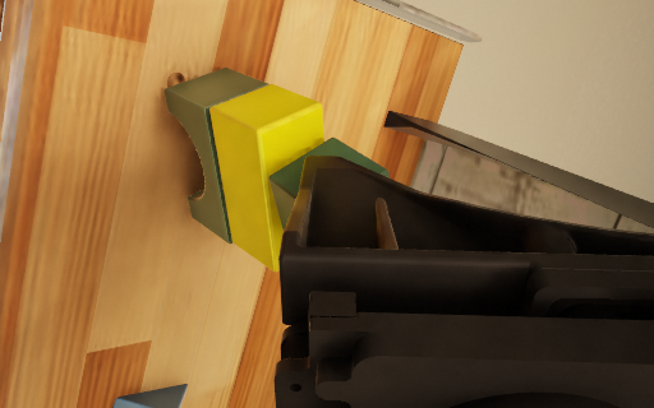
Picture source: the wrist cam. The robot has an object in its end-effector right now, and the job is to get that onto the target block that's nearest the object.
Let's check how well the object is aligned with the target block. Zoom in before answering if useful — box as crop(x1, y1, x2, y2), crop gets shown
crop(190, 40, 530, 380)
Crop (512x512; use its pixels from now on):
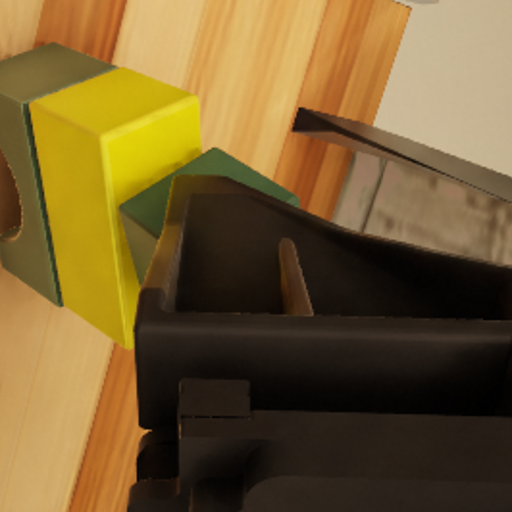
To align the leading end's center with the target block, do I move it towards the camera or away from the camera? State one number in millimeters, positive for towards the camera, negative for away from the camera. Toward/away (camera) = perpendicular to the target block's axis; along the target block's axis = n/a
0.4
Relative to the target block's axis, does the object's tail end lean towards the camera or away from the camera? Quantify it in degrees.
towards, 1 degree
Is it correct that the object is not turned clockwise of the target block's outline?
Yes
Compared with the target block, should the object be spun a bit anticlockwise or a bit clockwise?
clockwise
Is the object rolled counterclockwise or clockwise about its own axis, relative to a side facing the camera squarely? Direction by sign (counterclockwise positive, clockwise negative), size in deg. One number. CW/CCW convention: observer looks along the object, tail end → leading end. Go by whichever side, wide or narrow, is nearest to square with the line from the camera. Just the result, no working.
-30
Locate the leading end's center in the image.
[176, 220]
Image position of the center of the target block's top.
[163, 229]
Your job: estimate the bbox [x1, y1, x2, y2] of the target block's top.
[101, 94, 212, 354]
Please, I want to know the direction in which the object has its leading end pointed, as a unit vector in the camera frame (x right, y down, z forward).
[-0.63, -0.46, 0.63]
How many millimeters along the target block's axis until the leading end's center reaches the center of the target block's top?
2.0 mm
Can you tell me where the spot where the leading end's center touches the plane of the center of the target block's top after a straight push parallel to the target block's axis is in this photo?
[171, 217]
